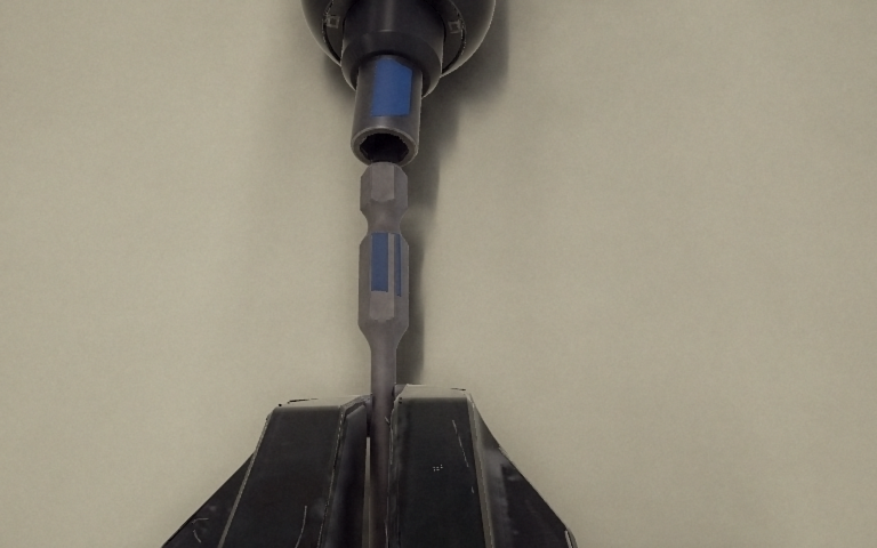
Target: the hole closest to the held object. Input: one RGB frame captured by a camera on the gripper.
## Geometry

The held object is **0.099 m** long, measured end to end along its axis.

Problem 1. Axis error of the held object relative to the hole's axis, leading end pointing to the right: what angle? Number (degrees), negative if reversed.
-4.1

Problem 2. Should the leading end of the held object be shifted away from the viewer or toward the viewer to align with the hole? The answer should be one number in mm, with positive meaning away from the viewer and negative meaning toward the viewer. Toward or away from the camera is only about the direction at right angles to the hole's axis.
-1.8

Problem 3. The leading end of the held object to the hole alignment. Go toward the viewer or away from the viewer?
Toward

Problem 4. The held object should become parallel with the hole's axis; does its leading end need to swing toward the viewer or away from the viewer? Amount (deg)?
5.3 degrees away

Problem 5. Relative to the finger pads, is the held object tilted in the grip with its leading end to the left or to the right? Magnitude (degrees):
0.2 degrees left
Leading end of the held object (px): (383, 170)
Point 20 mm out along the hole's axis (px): (374, 261)
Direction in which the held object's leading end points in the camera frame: [-0.03, -0.91, 0.42]
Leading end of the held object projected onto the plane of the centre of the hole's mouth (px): (385, 156)
